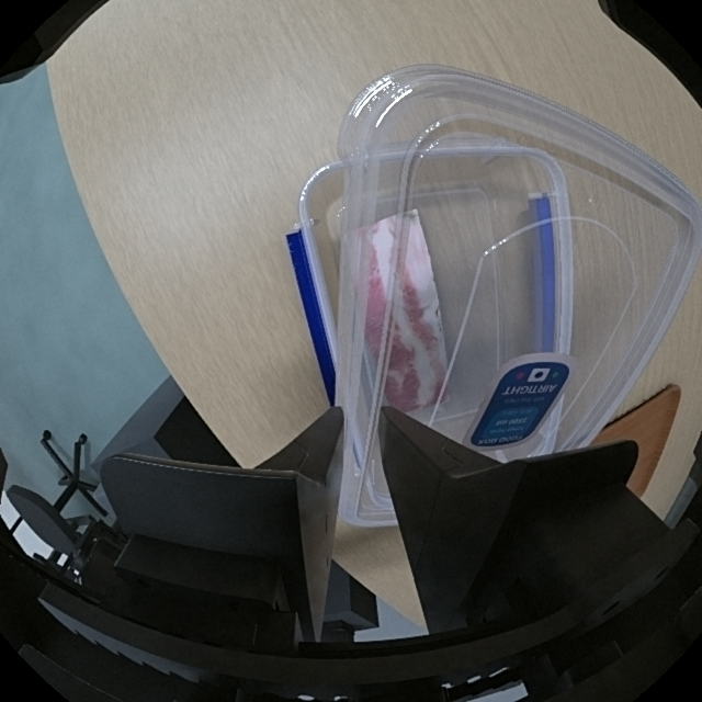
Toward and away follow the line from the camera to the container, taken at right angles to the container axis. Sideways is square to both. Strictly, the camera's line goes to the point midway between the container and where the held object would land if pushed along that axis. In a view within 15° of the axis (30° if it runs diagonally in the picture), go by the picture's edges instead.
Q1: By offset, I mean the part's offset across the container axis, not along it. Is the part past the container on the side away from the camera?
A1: Yes
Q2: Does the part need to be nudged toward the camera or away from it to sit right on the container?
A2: Toward it
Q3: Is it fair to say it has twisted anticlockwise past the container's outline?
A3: No
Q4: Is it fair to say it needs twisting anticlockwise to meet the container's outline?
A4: Yes
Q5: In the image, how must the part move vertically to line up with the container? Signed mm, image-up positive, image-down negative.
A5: -2.4 mm
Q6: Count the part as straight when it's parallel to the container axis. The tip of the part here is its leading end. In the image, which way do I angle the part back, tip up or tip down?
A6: Tip down
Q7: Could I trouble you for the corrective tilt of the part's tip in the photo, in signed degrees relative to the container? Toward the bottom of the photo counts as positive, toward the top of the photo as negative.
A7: +11°
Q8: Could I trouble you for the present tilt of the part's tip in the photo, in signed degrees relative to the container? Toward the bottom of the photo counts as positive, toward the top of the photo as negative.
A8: -11°
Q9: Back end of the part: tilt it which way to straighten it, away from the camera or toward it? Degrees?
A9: Toward the camera, 11°
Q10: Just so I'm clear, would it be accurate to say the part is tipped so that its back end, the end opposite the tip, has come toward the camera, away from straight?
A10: No
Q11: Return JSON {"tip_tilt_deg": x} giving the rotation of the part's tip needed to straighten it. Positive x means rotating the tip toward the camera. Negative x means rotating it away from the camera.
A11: {"tip_tilt_deg": -11}
